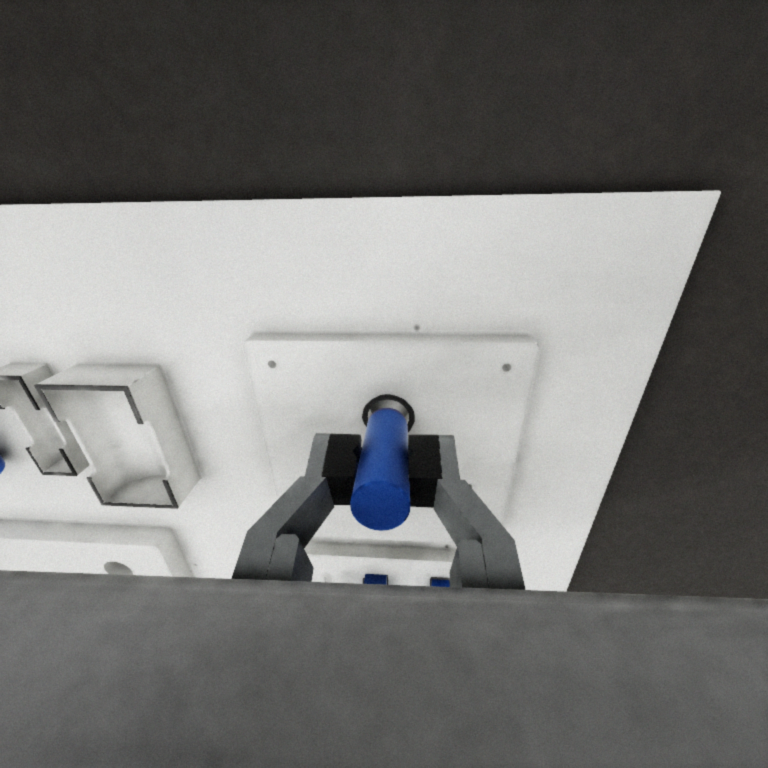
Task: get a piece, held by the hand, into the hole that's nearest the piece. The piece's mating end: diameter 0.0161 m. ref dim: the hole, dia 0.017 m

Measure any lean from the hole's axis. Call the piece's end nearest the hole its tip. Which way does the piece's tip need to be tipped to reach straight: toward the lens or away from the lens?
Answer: Toward the lens, by 9°.
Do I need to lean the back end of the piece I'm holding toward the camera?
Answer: No.
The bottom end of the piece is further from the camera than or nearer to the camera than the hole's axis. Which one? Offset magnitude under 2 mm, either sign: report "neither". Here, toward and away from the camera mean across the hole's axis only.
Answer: neither
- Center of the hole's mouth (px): (388, 417)
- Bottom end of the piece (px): (387, 425)
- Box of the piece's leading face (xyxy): [367, 407, 407, 443]
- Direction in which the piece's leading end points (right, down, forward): [0.05, -0.33, 0.94]
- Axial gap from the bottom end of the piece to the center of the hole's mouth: 6 mm
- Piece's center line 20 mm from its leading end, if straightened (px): (383, 458)
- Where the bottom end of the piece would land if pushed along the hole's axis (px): (388, 417)
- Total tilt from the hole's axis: 9 deg
